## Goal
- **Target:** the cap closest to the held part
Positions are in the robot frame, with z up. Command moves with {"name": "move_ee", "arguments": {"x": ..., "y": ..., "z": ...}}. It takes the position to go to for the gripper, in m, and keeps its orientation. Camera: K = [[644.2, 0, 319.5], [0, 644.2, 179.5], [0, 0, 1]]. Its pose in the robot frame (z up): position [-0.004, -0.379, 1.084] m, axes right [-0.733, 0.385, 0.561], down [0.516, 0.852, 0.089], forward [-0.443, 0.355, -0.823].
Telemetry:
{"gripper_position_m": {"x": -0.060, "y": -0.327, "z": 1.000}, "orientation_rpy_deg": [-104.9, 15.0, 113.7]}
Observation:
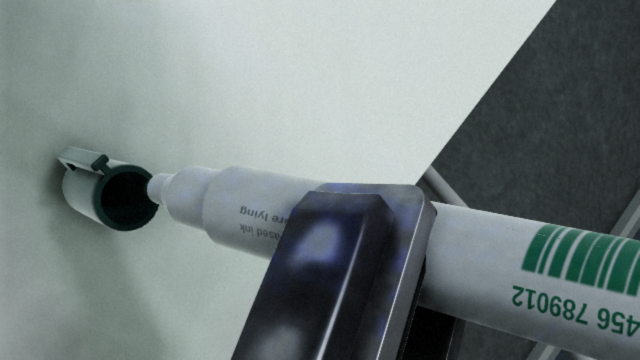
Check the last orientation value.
[-104.9, 15.0, 113.7]
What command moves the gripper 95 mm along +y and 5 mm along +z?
{"name": "move_ee", "arguments": {"x": -0.060, "y": -0.232, "z": 1.005}}
